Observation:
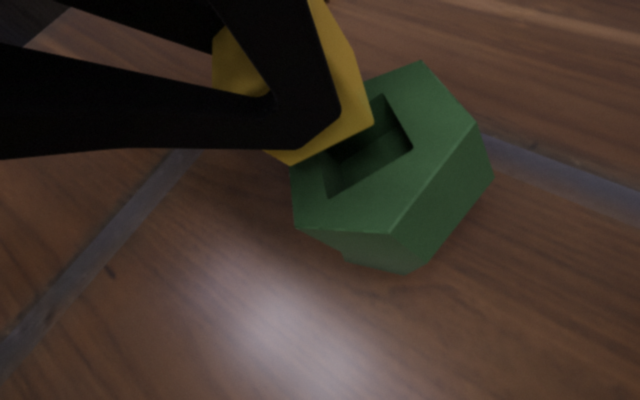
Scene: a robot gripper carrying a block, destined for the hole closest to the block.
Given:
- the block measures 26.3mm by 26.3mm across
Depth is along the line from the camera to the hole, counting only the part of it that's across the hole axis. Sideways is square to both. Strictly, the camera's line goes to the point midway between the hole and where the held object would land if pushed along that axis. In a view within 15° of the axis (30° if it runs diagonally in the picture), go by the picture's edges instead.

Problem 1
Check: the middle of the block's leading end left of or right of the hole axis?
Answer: left

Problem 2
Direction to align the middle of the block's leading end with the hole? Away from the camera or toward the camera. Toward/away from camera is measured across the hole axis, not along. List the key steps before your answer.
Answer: Leading end at (321,110), hole at (356,144)
Gap along the axis ≈ 14.2 mm
Pushed straight in, it lands at (348,139)
Its miss has a component of 8.2 px away from the camera
Scale that way ≈ 2.02 px/mm
Offset = 8.2 / 2.02 = 4.1 mm
=> toward

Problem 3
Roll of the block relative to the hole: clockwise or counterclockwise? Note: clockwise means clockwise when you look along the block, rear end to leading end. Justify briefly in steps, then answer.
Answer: Across its leading end, its midline runs from (285,131) to (364,85)
Matched to the hole, that would run from (286,136) to (362,80)
So it's rolled about 8° clockwise
=> clockwise

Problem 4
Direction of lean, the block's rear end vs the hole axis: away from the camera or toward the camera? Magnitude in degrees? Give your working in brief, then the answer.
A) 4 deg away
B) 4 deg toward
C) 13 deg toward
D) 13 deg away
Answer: If it were straight, the block would be seen about 60° from end-on
It's seen about 47° from end-on
Its rear end leans 60 - 47 = 13° toward the camera, so its leading end points away from the camera
=> C

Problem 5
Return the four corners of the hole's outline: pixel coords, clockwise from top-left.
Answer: (315,141), (382,92), (414,148), (327,200)
